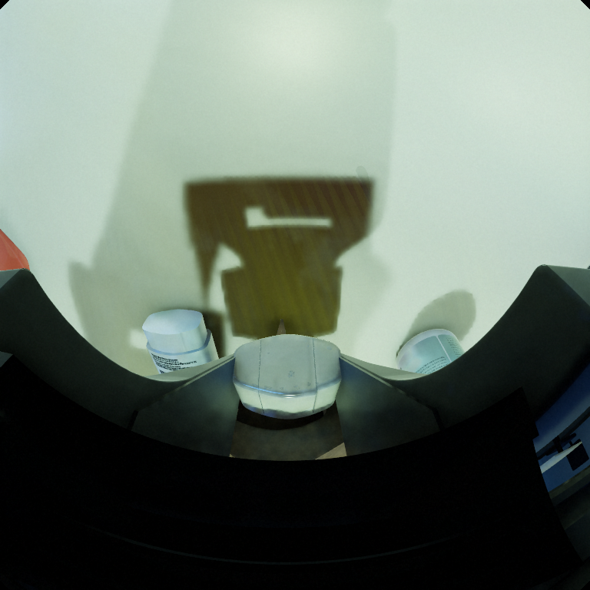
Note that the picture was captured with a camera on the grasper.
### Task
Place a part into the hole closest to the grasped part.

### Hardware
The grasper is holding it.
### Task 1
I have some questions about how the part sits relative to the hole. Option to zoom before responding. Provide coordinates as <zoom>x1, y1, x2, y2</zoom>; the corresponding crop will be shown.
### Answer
<zoom>200, 300, 390, 490</zoom>
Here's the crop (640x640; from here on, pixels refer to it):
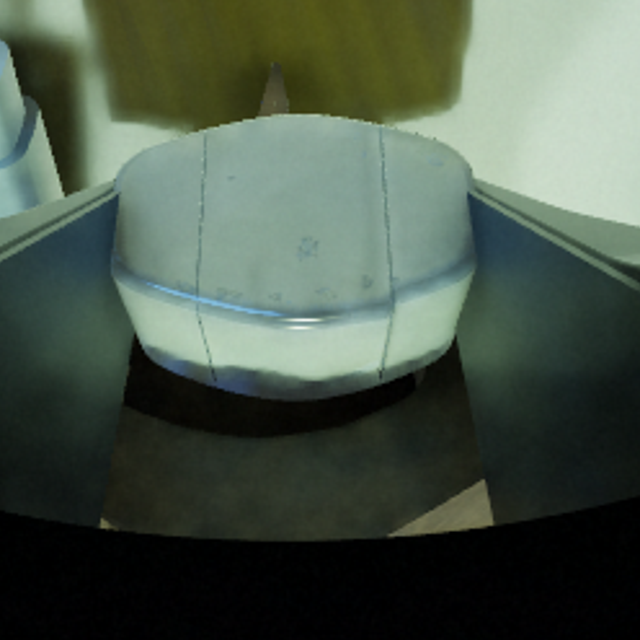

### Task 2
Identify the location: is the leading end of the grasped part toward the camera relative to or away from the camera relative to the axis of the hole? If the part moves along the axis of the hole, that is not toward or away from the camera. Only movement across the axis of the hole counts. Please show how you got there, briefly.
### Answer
Leading end at [296, 300], hole at [261, 342]
Gap along the axis ≈ 5.0 mm
Pushed straight in, it lands at [297, 320]
Its miss has a component of 19.2 px away from the camera
Scale that way ≈ 5.5 px/mm
Offset = 19.2 / 5.5 = 3.5 mm
Final answer: away

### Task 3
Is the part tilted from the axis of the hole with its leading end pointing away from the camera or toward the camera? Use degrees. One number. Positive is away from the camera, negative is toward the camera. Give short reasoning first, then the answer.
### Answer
If it were straight, the part would be seen about 37° from end-on
It's seen about 24° from end-on
Its rear end leans 37 - 24 = 13° toward the camera, so its leading end points away from the camera
Final answer: +13

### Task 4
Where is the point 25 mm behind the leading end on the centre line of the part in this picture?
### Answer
[292, 216]

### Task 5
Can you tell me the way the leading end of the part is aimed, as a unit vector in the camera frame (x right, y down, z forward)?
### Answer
[0.00, 0.69, 0.73]

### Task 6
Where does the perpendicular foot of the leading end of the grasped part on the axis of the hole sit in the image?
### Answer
[259, 323]
